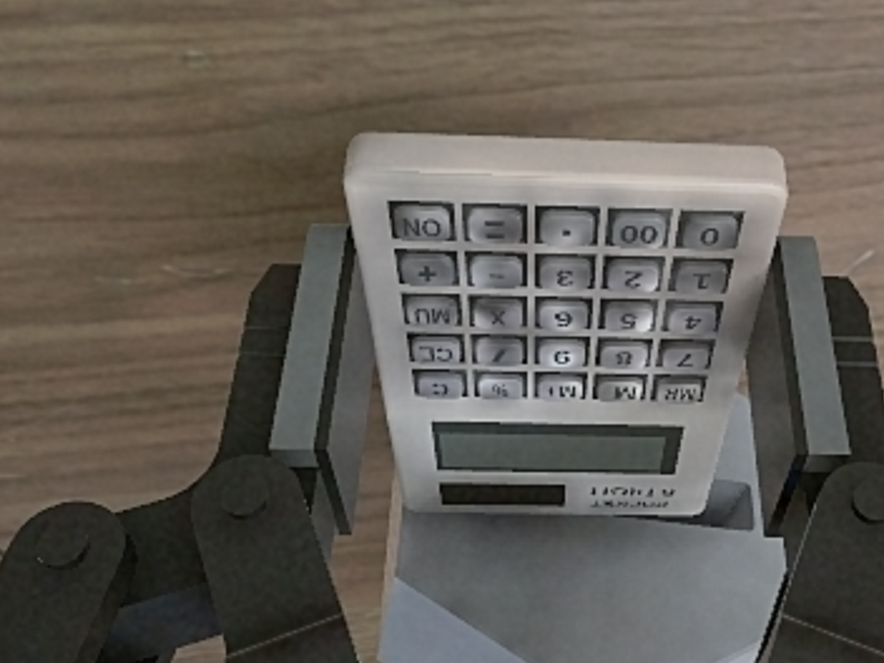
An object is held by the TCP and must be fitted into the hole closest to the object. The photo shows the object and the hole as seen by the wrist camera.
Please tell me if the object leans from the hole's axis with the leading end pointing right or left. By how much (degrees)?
9° right
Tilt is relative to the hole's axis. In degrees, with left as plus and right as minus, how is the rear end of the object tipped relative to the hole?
+9°
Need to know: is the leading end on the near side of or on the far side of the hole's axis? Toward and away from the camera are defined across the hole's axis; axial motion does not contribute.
Near side
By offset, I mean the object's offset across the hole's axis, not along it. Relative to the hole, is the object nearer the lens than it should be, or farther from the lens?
Nearer
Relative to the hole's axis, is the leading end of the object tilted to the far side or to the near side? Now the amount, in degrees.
7° to the far side
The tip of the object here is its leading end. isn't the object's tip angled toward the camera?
no
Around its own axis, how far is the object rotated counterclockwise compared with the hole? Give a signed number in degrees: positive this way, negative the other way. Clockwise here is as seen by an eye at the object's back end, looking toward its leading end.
0
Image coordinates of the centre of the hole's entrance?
(611, 490)
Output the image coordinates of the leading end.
(555, 497)
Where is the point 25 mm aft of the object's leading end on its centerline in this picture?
(557, 425)
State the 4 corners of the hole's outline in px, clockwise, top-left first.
(463, 447), (750, 483), (755, 532), (460, 498)
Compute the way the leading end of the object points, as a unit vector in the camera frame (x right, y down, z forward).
[-0.07, 0.56, 0.83]
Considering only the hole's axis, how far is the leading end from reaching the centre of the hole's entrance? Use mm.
5.0 mm
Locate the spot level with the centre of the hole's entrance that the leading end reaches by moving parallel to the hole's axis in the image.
(549, 510)
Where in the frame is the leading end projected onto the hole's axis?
(618, 476)
